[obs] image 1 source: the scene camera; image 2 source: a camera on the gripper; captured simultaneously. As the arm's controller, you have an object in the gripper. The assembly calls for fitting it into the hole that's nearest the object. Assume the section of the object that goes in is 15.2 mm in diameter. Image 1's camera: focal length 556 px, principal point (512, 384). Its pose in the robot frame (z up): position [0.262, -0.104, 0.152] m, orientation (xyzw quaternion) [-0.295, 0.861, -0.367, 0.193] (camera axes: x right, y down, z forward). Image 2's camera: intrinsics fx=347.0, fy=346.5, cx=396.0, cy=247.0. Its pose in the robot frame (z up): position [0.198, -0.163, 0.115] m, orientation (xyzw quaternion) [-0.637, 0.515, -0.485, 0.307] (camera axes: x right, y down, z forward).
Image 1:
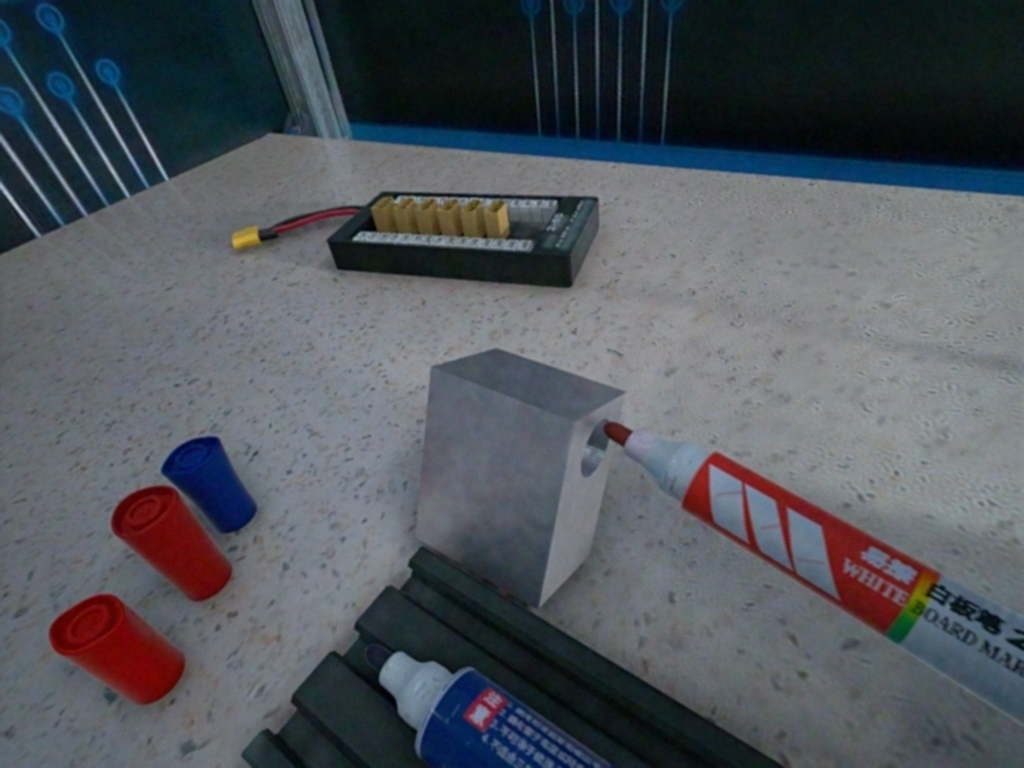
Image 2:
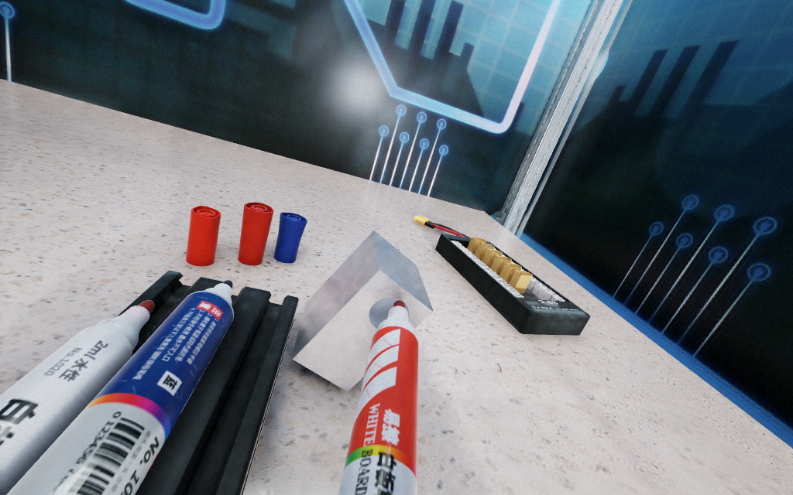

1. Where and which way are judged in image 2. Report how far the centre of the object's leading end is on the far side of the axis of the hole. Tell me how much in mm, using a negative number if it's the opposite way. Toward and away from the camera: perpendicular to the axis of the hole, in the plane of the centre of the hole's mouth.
-5.8
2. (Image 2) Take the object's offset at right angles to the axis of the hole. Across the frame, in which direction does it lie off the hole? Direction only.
right
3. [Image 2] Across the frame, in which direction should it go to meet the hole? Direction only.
left
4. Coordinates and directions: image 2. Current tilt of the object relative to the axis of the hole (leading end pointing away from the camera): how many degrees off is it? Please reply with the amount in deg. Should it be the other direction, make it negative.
2
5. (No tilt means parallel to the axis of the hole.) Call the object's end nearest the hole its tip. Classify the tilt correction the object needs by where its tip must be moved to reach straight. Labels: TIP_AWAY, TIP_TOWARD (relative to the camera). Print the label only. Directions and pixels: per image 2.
TIP_TOWARD
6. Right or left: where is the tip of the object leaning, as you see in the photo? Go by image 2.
right
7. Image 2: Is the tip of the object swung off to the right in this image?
Yes.
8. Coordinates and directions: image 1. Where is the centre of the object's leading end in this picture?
(604, 425)
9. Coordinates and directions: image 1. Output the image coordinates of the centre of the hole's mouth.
(596, 448)
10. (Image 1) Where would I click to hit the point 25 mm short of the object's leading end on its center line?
(694, 477)
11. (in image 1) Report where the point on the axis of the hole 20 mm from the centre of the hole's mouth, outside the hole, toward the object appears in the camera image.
(670, 478)
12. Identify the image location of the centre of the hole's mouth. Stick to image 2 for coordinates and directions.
(389, 314)
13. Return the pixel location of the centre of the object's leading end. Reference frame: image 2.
(399, 302)
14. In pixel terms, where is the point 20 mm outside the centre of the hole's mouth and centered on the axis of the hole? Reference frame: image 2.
(394, 347)
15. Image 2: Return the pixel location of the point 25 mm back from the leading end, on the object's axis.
(395, 342)
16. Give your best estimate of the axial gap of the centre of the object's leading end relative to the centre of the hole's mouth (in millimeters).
1.4
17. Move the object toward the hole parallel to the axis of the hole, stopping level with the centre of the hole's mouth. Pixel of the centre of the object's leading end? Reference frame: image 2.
(399, 300)
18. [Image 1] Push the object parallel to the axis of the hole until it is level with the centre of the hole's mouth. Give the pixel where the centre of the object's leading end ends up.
(599, 423)
